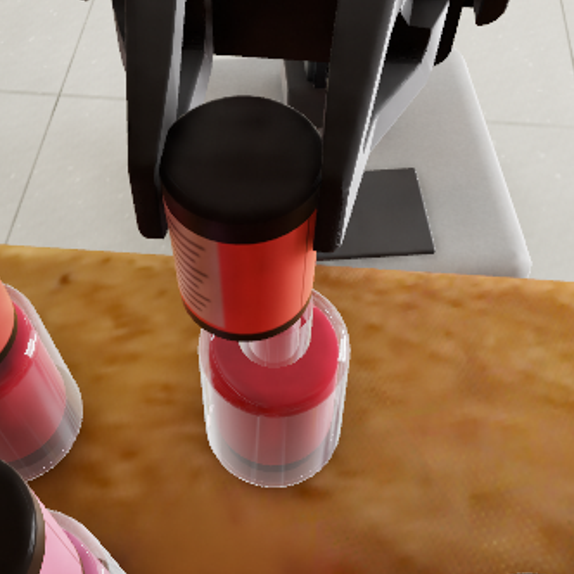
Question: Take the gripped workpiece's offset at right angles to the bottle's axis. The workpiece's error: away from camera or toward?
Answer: Away from the camera.
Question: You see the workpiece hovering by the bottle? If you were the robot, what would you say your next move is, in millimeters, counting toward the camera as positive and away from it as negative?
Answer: +1 mm
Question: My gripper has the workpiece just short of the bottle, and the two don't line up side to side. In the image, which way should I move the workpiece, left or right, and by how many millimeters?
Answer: Right, 5 mm
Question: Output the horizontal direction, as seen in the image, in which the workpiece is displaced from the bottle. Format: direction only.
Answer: left
